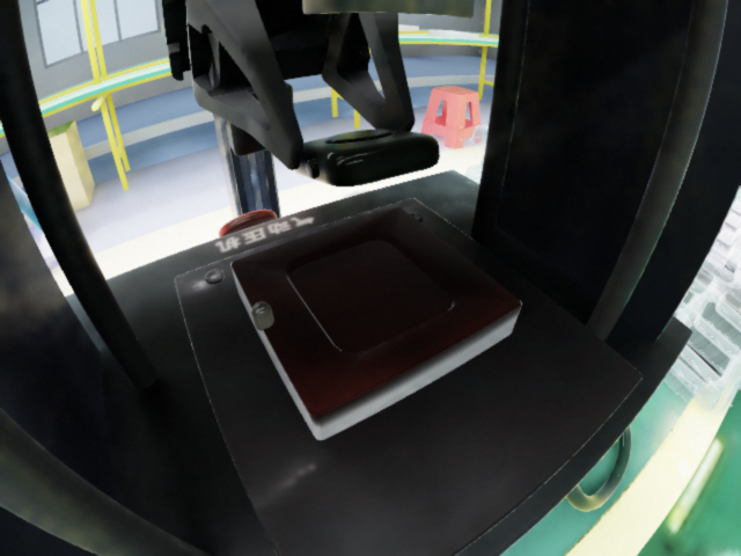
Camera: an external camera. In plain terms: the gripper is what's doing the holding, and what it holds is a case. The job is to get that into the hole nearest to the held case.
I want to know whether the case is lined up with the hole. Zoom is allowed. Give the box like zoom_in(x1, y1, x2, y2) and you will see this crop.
zoom_in(180, 80, 520, 420)
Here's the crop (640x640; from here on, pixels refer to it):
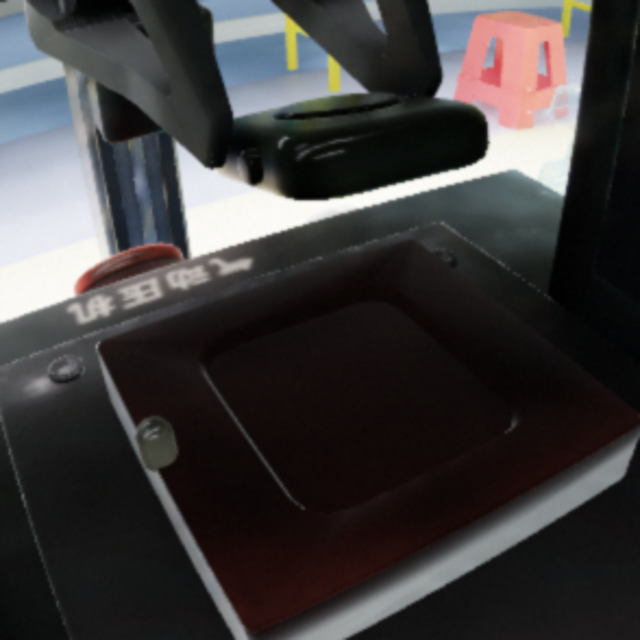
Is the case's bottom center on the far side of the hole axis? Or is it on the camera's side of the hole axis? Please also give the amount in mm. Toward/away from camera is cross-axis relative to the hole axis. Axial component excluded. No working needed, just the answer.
Far side, 17.3 mm
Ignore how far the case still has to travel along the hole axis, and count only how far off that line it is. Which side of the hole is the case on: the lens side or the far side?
the far side
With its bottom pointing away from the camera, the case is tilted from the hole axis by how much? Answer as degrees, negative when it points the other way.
-12
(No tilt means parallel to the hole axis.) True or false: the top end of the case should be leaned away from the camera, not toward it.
False
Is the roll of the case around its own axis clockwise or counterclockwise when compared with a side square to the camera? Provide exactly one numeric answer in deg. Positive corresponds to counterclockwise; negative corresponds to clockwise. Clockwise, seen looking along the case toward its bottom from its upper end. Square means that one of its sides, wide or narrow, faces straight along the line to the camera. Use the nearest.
28
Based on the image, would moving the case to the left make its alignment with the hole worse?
Yes
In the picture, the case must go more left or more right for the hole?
More right
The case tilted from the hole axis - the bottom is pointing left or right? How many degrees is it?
Right, 7 degrees
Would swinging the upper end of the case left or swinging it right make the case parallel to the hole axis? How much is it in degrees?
Right, 7 degrees
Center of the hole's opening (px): (354, 378)
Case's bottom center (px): (345, 164)
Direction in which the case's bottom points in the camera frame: [0.12, 0.87, 0.48]
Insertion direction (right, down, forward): [0.00, 0.76, 0.65]
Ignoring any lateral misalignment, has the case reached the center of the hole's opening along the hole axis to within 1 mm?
No
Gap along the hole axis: 34.9 mm
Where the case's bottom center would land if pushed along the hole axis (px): (346, 323)
